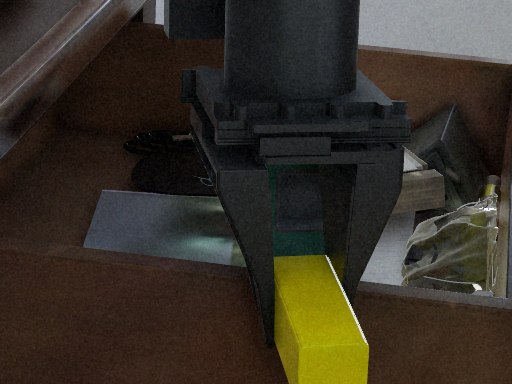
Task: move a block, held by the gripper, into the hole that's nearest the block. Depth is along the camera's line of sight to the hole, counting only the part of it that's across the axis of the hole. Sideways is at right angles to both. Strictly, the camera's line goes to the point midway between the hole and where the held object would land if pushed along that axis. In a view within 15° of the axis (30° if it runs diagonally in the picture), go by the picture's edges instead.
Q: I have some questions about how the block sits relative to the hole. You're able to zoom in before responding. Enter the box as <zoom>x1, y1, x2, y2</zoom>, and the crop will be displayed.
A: <zoom>110, 94, 400, 384</zoom>
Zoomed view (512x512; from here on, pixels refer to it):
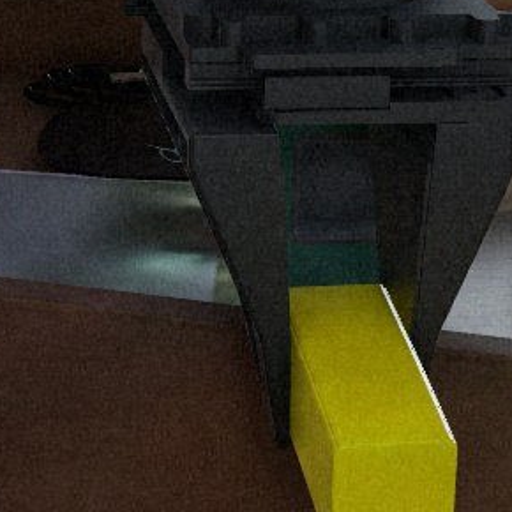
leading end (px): x=328, y=335
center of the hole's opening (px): x=349, y=189
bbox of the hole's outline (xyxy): [293, 138, 406, 240]
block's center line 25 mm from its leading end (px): x=346, y=381
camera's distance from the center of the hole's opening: 74.6 cm
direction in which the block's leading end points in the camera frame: [-0.15, -0.37, 0.92]
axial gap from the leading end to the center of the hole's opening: 73.9 mm
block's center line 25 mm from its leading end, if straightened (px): x=346, y=382
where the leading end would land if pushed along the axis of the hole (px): x=283, y=215

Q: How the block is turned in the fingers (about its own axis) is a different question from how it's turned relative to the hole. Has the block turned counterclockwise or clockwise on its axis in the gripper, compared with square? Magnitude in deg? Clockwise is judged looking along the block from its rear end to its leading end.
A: counterclockwise, 1°

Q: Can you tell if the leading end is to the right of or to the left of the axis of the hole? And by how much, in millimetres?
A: left, 18.9 mm

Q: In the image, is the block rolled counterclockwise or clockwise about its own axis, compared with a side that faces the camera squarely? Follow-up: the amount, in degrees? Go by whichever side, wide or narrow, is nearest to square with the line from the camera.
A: clockwise, 21°

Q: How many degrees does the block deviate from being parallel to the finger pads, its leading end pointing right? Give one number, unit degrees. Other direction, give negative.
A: 0

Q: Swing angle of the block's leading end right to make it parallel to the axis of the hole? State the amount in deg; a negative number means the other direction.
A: 1
